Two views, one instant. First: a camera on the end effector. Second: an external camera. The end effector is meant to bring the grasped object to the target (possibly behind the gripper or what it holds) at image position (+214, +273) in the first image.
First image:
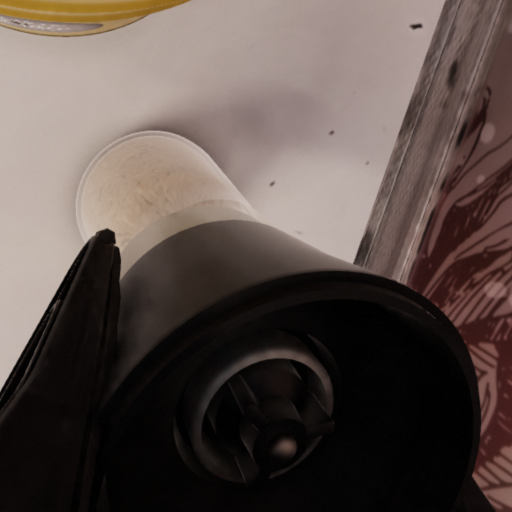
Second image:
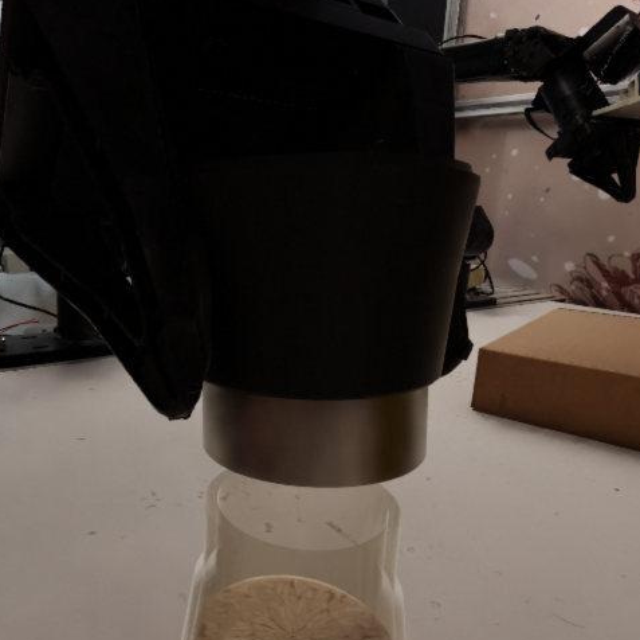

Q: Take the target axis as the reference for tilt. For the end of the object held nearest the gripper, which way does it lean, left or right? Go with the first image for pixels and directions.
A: left

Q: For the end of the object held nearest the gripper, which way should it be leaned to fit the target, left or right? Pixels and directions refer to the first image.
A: right

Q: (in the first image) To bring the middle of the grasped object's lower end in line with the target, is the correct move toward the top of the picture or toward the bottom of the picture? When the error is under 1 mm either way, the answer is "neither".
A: up

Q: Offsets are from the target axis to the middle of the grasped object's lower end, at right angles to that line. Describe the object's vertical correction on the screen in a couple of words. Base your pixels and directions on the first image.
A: Move it up

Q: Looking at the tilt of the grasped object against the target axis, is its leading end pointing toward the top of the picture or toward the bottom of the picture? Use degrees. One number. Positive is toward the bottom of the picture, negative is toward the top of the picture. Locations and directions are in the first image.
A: -4

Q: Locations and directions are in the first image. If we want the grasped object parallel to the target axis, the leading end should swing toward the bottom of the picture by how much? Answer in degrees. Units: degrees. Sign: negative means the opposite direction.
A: +4
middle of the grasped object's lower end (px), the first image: (200, 298)
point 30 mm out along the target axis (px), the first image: (259, 324)
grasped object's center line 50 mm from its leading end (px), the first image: (286, 456)
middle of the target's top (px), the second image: (301, 499)
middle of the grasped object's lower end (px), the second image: (311, 442)
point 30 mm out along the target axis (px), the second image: (310, 359)
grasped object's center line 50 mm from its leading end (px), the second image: (313, 206)
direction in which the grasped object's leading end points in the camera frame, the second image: [0.01, 0.99, 0.12]
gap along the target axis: 9.9 mm
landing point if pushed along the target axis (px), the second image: (308, 484)
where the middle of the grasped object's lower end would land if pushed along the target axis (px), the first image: (189, 283)

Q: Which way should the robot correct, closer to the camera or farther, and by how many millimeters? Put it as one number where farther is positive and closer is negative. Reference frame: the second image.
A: -6.7 mm

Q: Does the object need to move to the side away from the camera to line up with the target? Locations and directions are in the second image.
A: No
